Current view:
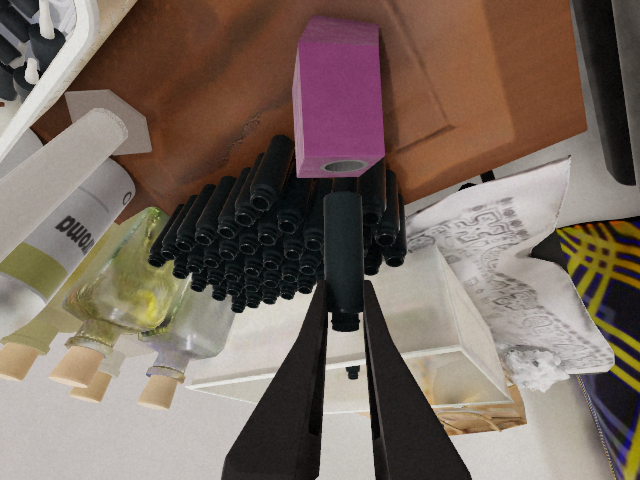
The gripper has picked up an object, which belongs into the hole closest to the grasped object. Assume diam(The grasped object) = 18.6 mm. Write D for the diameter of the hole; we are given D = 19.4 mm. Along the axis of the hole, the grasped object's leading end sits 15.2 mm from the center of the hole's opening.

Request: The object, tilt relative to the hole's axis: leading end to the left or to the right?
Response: right
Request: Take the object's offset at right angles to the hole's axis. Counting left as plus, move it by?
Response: -1.6 mm
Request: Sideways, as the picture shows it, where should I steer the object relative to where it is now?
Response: Further right
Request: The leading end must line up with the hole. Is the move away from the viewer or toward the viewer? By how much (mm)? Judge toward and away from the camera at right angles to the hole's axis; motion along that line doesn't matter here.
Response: away, 2.2 mm
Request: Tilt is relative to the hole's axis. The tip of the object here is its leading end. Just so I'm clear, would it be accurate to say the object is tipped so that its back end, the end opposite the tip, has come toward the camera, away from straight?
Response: Yes
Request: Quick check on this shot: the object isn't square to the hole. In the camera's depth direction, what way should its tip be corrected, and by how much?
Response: Toward the camera, 8°
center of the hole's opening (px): (344, 166)
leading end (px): (342, 196)
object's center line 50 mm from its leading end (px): (344, 299)
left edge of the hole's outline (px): (324, 168)
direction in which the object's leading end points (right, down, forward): [-0.01, -0.99, 0.15]
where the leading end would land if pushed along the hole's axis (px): (340, 165)
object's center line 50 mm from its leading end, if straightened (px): (348, 297)
